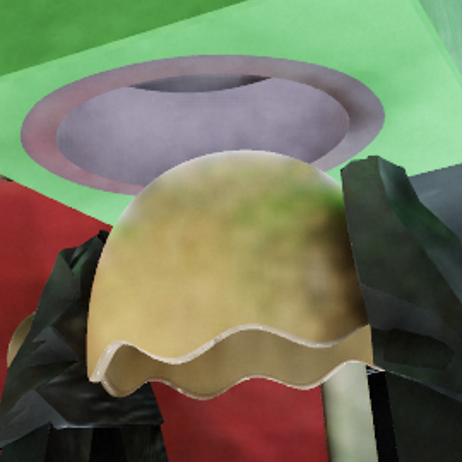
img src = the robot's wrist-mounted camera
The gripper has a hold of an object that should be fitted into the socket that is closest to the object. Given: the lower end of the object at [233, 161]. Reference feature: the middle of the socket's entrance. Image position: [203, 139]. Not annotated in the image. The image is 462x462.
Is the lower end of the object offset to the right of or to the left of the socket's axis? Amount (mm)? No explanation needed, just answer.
right, 4 mm
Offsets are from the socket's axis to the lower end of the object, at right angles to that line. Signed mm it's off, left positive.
-4 mm
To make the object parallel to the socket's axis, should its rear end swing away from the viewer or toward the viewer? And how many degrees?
away, 0.5 deg
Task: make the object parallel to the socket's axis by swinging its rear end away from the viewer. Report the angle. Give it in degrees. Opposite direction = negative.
+0.5
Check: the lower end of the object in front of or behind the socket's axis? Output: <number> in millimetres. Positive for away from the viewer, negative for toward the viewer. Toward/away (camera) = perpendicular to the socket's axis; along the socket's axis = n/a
-2
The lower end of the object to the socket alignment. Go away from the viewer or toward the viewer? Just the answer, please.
away
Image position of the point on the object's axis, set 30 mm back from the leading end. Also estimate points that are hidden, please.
[251, 371]
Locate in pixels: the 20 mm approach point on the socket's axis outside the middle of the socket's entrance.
[212, 272]
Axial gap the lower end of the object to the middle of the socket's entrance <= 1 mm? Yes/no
no
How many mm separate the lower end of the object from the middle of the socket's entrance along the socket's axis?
5 mm
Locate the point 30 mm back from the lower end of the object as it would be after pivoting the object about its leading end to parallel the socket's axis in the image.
[250, 371]
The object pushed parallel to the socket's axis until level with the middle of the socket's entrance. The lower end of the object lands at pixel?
[230, 132]
